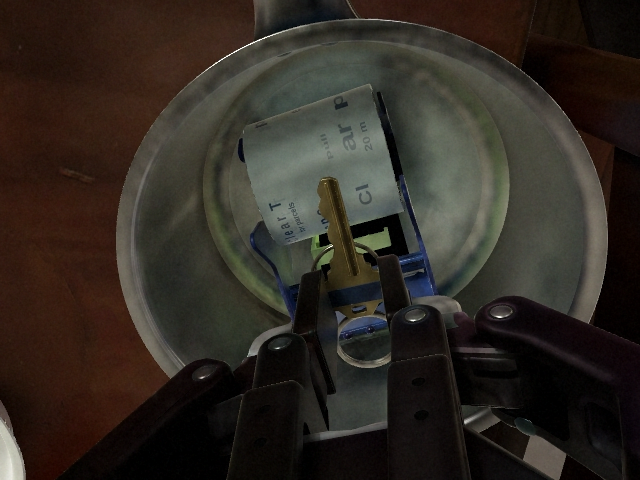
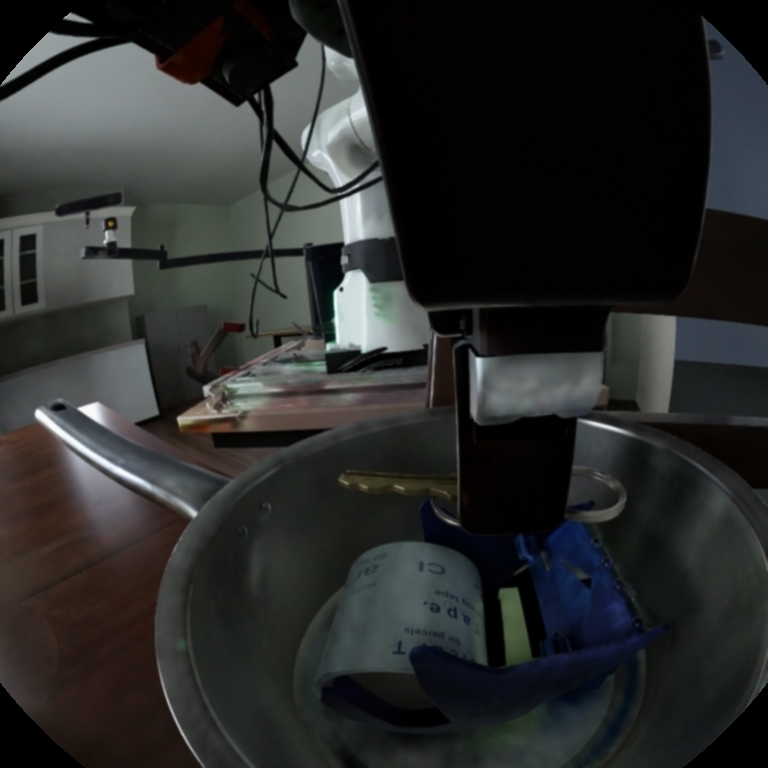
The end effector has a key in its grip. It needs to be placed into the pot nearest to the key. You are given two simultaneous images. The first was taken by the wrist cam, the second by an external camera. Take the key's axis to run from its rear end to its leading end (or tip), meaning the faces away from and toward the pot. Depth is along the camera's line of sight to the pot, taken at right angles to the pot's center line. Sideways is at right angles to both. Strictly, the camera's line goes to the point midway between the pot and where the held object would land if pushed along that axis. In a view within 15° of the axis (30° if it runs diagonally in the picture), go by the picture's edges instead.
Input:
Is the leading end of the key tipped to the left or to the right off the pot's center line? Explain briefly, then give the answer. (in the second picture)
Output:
Leading end at (532, 501)
10 mm back along its center line: (538, 463)
If it were straight, that would be at (536, 463)
The difference has a component of 2.1 px to the right
At about 4.37 px/mm, that's 2.1 / 4.37 = 0.5 mm
Its rear end leans asin(0.5 / 10) = 3° that way, so its leading end points to the left
So: Left

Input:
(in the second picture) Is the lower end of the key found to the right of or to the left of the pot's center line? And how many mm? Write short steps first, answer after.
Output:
Leading end at (532, 501), pot at (493, 503)
Gap along the axis ≈ 1.2 mm
Pushed straight in, it lands at (531, 505)
Its miss has a component of 38.4 px to the right
Scale that way ≈ 4.13 px/mm
Offset = 38.4 / 4.13 = 9.3 mm
So: Right, 9.3 mm
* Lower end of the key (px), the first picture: (358, 305)
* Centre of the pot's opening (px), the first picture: (356, 277)
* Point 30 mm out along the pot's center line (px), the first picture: (358, 330)
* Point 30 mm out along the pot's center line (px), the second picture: (496, 380)
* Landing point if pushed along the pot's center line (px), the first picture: (358, 303)

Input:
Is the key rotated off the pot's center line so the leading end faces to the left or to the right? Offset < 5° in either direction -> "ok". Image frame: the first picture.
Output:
ok
